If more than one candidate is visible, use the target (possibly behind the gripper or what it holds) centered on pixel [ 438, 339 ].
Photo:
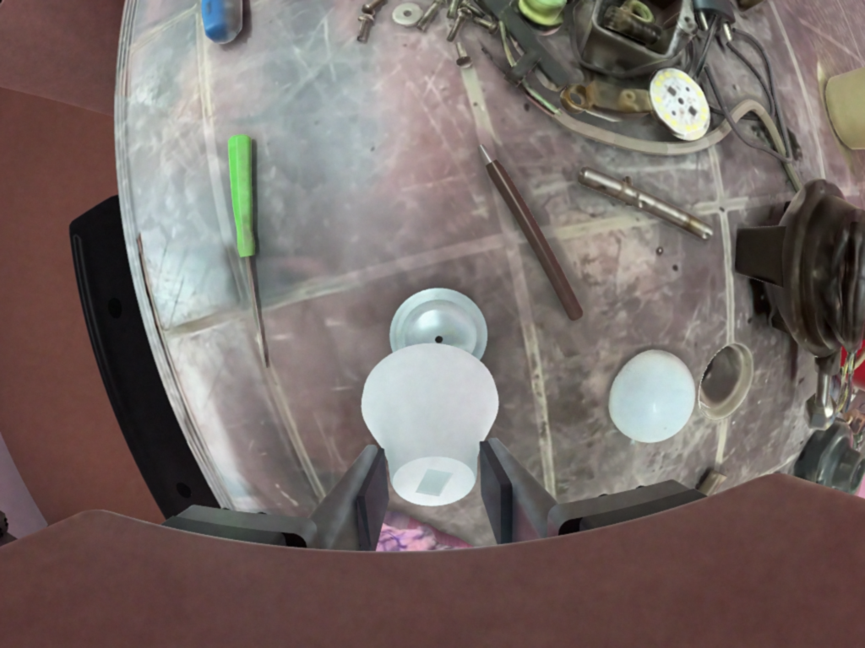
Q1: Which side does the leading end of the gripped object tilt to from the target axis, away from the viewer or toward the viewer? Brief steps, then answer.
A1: If it were straight, the gripped object would be seen about 24° from end-on
It's seen about 39° from end-on
Its tail end leans 39 - 24 = 15° away from the viewer, so its leading end points toward the viewer
So: Toward
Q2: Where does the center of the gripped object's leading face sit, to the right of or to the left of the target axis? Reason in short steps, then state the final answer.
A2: Leading end at (429, 398), target at (438, 339)
Gap along the axis ≈ 30.9 mm
Pushed straight on, it lands at (429, 373)
Its miss has a component of 10.5 px to the left
Scale that way ≈ 1.97 px/mm
Offset = 10.5 / 1.97 = 5.3 mm
So: Left
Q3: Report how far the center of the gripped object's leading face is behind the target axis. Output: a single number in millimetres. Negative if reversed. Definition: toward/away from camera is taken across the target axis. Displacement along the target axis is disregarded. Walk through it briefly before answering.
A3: Leading end at (429, 398), target at (438, 339)
Gap along the axis ≈ 30.9 mm
Pushed straight on, it lands at (429, 373)
Its miss has a component of 33.6 px away from the viewer
Scale that way ≈ 1.87 px/mm
Offset = 33.6 / 1.87 = 18.0 mm
So: 18.0
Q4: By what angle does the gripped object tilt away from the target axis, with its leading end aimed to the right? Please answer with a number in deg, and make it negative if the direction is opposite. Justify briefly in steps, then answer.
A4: Leading end at (429, 398)
30 mm back along its center line: (432, 448)
If it were straight, that would be at (429, 432)
The difference has a component of 1.6 px to the right
At about 2.71 px/mm, that's 1.6 / 2.71 = 0.6 mm
Its tail end leans asin(0.6 / 30) = 1° that way, so its leading end points to the left
So: -1
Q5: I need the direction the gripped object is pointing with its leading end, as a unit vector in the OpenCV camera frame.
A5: [-0.04, -0.46, 0.89]
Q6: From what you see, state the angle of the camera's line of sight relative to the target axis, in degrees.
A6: 16
